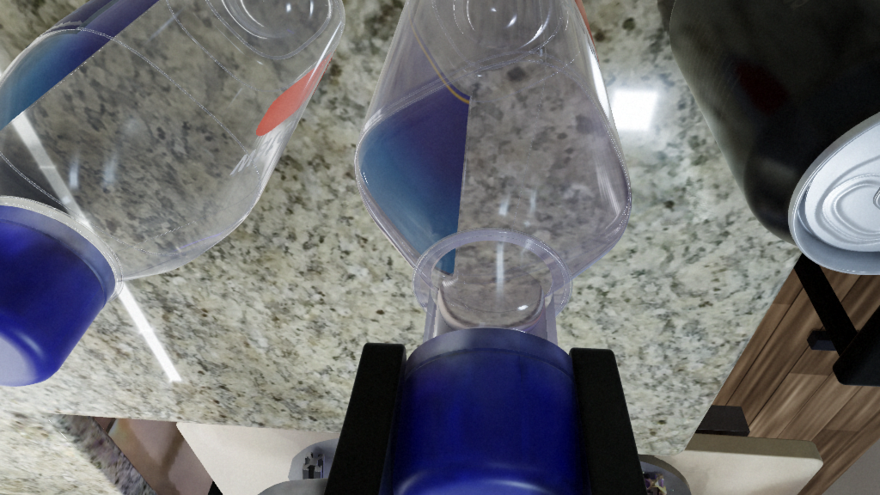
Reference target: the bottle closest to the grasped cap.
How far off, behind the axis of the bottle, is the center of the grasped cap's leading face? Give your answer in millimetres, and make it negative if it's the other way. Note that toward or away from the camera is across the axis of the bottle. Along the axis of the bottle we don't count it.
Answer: 0
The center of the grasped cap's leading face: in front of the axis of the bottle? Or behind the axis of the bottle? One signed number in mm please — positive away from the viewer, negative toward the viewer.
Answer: 0
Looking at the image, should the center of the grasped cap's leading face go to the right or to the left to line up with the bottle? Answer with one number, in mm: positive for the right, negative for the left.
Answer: 0
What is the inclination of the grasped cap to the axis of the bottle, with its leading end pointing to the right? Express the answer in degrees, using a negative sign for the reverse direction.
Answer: 0
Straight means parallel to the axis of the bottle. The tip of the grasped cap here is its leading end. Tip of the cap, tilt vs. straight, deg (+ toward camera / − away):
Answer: 4°
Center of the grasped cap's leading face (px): x=490, y=375
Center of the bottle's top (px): x=489, y=366
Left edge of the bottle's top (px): x=419, y=363
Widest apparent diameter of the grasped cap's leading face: 173 px
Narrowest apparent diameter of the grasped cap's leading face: 88 px
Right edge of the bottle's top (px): x=560, y=369
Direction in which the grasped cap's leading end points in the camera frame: [0.08, -0.73, 0.68]
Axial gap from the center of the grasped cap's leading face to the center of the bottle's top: 2 mm
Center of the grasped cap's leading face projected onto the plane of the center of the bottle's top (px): x=490, y=365
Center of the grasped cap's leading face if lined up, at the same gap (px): x=488, y=377
